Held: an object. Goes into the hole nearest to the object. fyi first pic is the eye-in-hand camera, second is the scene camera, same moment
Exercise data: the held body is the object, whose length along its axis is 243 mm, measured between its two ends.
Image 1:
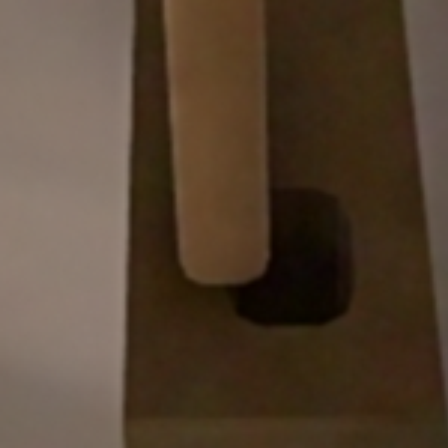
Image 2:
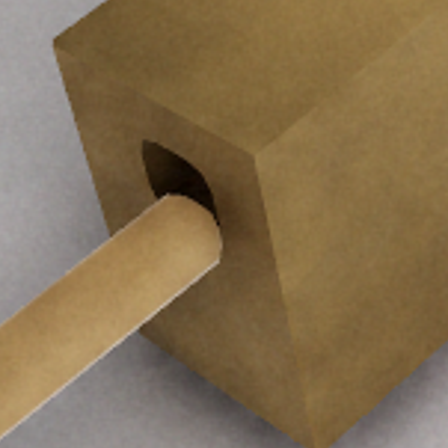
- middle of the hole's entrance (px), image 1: (288, 255)
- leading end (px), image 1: (224, 242)
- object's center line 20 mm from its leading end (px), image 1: (218, 91)
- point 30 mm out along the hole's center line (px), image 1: (286, 18)
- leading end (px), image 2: (199, 222)
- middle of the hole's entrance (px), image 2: (180, 189)
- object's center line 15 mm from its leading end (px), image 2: (84, 314)
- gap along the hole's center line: 2 mm
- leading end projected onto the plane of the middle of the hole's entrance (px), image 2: (215, 209)
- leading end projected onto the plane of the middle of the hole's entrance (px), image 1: (224, 257)

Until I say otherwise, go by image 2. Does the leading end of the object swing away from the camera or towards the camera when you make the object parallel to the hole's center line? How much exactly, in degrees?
1° towards

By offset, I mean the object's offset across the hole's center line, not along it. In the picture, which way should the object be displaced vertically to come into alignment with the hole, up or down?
Up

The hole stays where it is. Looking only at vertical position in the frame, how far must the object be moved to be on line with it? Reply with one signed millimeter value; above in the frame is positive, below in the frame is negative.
+4 mm

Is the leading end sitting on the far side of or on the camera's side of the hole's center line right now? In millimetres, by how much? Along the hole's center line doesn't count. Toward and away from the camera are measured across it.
3 mm to the camera's side

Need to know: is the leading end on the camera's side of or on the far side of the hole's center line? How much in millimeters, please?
3 mm to the camera's side

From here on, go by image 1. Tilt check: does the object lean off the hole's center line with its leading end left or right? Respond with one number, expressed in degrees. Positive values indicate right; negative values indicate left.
0
